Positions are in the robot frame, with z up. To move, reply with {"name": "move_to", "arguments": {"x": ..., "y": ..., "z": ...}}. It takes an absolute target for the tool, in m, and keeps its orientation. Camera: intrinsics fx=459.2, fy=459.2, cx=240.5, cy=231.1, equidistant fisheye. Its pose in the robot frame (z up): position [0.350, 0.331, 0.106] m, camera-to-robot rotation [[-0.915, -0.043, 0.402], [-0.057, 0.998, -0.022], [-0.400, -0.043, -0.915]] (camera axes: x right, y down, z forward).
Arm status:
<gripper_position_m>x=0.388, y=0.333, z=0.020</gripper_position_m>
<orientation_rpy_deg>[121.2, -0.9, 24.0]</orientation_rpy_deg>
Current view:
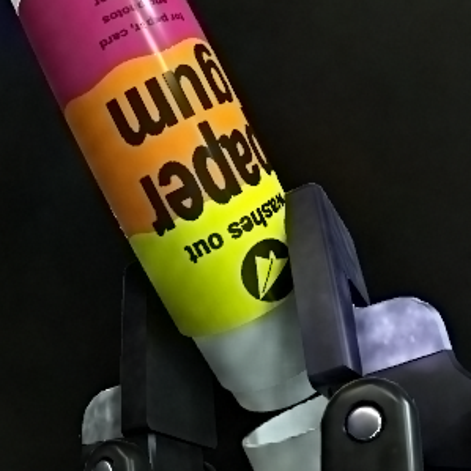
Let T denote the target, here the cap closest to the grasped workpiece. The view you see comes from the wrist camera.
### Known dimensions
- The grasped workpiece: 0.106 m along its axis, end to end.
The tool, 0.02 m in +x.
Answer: {"name": "move_to", "arguments": {"x": 0.408, "y": 0.333, "z": 0.020}}
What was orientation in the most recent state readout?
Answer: [121.2, -0.9, 24.0]
